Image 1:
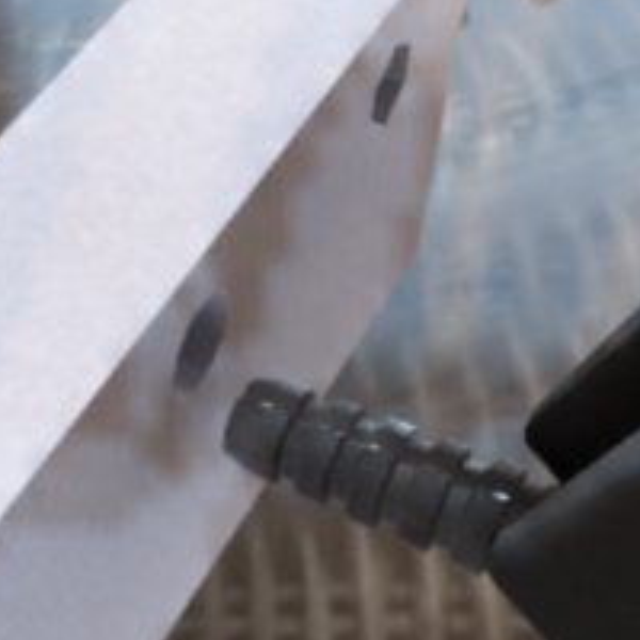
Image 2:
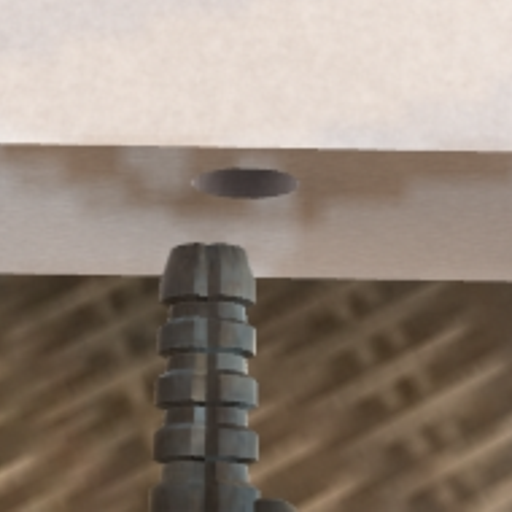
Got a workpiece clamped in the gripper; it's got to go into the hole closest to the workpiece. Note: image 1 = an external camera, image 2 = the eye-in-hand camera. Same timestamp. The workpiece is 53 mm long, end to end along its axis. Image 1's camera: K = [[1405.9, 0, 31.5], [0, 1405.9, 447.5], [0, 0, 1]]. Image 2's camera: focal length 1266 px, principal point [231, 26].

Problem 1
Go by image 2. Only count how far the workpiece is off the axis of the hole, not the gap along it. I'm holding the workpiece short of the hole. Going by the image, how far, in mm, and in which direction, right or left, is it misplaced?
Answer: 3 mm, left
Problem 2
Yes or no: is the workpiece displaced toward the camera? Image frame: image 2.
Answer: No
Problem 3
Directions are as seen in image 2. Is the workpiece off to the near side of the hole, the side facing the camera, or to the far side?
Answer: far
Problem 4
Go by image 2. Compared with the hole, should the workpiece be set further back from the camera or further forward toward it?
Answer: Further forward
